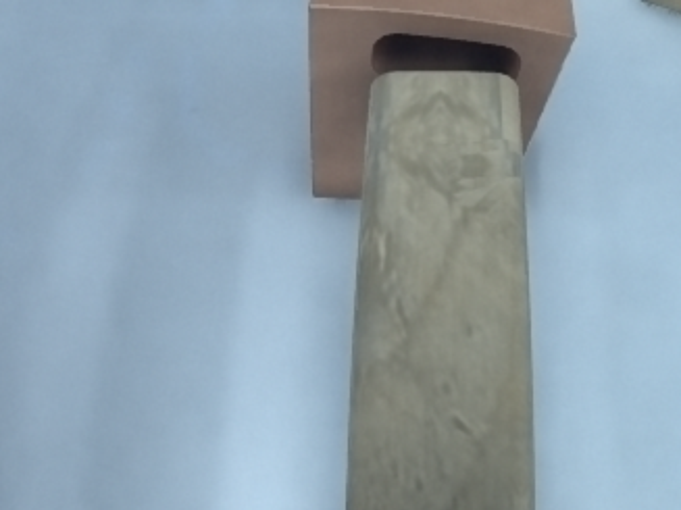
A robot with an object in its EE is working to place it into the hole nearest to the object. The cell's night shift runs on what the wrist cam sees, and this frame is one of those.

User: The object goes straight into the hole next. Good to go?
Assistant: Not yet. Roll the object 8° clockwise, as seen from its tail end. Then push it straight in.
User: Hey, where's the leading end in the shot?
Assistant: [444, 89]
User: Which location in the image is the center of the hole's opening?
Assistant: [446, 62]
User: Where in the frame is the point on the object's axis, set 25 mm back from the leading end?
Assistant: [443, 198]
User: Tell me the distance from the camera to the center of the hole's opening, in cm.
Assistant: 13.2 cm
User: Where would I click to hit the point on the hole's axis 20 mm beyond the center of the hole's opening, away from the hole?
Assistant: [442, 140]
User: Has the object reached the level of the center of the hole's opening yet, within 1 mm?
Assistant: No
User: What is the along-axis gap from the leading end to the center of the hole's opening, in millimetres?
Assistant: 7.7
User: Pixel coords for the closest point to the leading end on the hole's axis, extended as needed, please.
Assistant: [444, 90]
